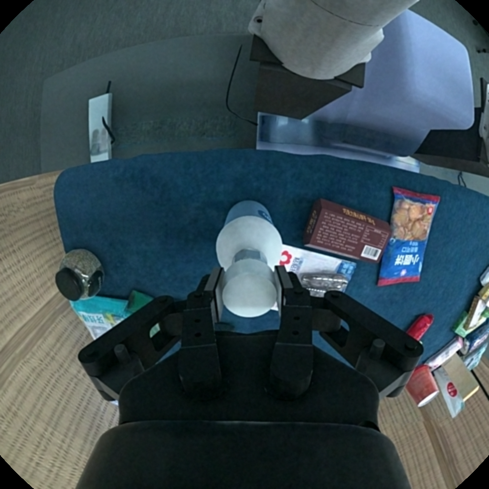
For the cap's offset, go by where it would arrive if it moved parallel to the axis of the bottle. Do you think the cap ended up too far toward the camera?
Yes
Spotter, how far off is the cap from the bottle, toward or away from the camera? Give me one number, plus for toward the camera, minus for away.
+10.0 mm
